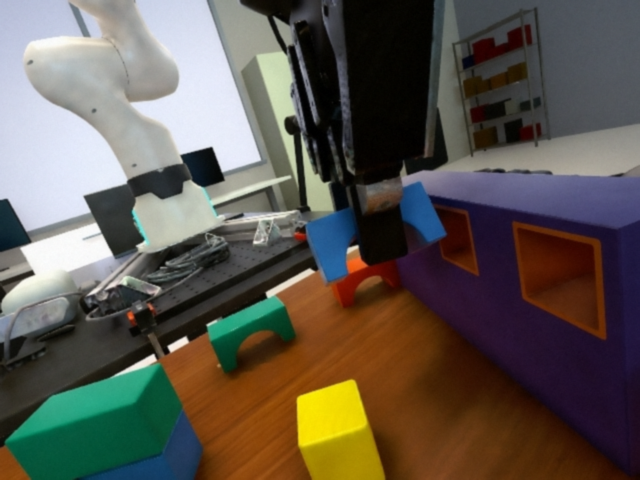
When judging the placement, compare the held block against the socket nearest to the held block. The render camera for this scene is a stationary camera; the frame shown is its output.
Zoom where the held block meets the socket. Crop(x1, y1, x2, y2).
crop(270, 100, 490, 320)
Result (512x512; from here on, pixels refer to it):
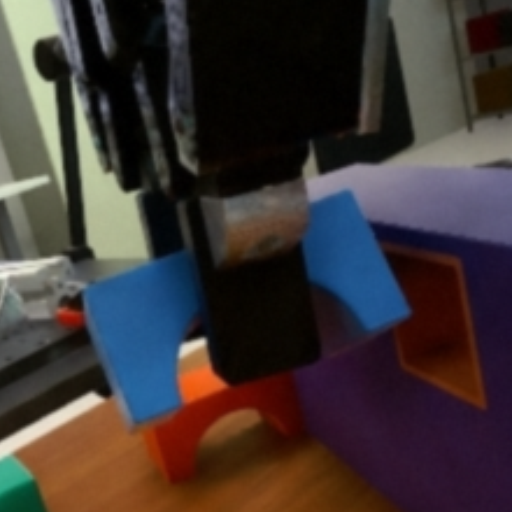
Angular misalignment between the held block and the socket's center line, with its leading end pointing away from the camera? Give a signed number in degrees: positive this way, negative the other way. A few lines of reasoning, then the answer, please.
If it were straight, the held block would be seen about 66° from end-on
It's seen about 66° from end-on
Its back end leans 66 - 66 = 0°
=> 0
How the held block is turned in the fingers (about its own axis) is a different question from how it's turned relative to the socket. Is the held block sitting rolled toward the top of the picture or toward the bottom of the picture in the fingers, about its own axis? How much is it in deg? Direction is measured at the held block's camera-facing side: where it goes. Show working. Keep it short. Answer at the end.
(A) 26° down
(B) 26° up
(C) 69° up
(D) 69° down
Across its leading end, its midline runs from (330, 211) to (387, 330)
Square in the fingers, that would run from (342, 206) to (374, 330)
So it's rolled about 26° toward the top of the picture
=> B
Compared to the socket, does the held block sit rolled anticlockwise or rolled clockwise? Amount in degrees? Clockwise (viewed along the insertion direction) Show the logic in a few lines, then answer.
Across its leading end, its midline runs from (330, 211) to (387, 330)
Matched to the socket, that would run from (343, 206) to (373, 330)
So it's rolled about 27° anticlockwise
=> 27° anticlockwise
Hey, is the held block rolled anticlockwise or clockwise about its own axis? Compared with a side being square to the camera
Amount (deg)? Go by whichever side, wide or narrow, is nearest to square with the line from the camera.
9° anticlockwise
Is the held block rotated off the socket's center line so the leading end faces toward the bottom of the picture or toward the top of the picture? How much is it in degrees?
1° up
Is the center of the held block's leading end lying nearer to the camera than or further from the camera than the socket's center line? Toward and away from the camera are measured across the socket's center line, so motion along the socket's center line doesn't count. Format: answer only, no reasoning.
Nearer
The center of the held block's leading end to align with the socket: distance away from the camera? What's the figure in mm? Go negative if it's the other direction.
3.6
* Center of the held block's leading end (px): (358, 270)
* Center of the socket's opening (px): (427, 319)
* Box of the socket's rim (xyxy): [380, 248, 479, 399]
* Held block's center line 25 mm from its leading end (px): (256, 309)
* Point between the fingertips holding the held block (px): (236, 352)
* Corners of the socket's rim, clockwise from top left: (380, 248), (455, 266), (479, 399), (404, 362)
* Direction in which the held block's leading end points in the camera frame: [0.93, -0.35, 0.10]
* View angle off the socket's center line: 63°
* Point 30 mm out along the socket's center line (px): (306, 363)
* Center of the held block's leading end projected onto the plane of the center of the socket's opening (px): (409, 252)
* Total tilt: 2°
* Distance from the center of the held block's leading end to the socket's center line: 16.0 mm
